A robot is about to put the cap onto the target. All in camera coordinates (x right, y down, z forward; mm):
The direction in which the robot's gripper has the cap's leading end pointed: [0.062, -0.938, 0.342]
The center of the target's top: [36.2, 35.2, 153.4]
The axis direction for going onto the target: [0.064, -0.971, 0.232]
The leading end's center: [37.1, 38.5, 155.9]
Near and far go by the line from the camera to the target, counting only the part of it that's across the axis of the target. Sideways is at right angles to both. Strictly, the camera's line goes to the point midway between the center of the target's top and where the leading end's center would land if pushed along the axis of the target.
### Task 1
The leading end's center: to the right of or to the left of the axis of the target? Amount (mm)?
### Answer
0 mm

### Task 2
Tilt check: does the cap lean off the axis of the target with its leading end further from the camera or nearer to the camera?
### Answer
further

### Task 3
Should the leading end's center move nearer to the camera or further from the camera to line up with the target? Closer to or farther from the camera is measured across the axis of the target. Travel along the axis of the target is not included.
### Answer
nearer

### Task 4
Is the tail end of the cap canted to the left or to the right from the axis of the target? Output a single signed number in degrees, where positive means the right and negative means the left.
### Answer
2
